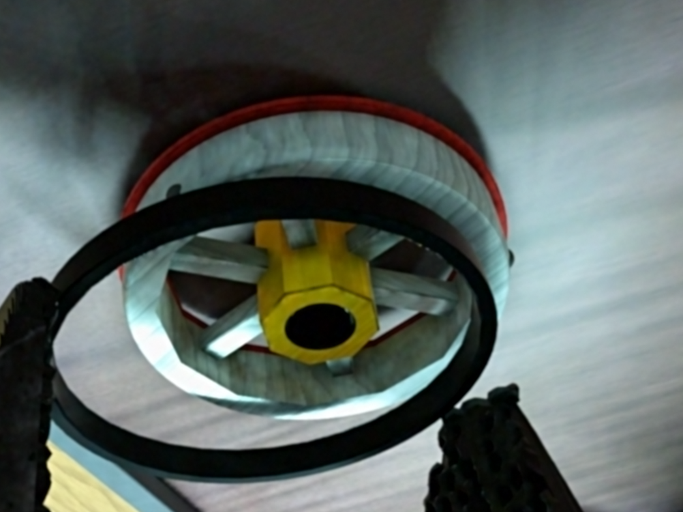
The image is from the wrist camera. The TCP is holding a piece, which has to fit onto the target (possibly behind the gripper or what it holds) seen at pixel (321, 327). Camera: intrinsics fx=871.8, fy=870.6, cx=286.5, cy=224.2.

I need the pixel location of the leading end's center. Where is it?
(266, 340)

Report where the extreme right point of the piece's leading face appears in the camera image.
(486, 311)

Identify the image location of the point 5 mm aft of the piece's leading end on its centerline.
(270, 365)

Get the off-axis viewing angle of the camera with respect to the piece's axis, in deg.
53.7°

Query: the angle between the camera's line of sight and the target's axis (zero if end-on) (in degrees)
49.6°

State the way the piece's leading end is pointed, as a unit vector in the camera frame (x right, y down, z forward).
[-0.12, -0.71, 0.69]

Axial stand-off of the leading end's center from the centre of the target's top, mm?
4 mm

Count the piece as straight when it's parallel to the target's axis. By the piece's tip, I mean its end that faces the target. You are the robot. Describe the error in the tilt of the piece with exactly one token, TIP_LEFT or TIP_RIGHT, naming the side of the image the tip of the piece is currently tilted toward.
TIP_LEFT

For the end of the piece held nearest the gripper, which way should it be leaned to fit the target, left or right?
left

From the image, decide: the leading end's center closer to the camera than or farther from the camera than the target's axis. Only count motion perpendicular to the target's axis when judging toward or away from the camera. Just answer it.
closer

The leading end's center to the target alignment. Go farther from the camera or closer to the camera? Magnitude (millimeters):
farther, 3 mm

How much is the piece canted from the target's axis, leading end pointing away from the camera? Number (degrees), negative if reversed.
-3.7

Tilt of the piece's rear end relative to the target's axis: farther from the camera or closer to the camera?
farther
